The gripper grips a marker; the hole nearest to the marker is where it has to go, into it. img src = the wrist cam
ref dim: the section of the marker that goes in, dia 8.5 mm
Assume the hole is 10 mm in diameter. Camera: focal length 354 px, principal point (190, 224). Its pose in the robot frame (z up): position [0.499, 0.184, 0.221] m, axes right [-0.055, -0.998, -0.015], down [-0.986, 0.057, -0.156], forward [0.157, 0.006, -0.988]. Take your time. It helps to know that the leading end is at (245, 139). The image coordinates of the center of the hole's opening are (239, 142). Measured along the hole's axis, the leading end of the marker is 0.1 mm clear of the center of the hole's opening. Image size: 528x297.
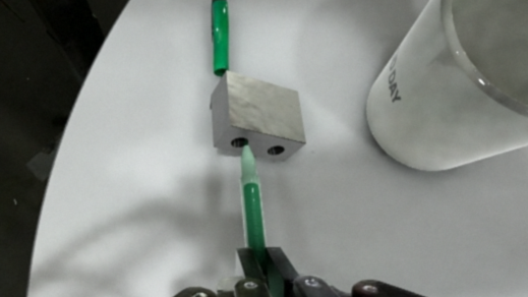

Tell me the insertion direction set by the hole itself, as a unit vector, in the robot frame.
[0.98, -0.03, -0.21]
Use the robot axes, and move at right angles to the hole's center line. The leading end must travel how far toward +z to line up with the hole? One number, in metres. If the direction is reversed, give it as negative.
-0.003
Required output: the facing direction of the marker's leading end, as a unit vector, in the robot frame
[0.98, -0.02, -0.21]
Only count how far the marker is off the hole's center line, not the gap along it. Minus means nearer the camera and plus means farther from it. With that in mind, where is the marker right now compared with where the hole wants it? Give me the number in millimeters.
-3 mm
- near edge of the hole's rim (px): (239, 137)
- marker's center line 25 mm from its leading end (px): (249, 178)
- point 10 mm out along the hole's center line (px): (240, 157)
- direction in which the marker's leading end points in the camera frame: [-0.03, -0.93, 0.36]
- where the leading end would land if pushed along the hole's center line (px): (245, 138)
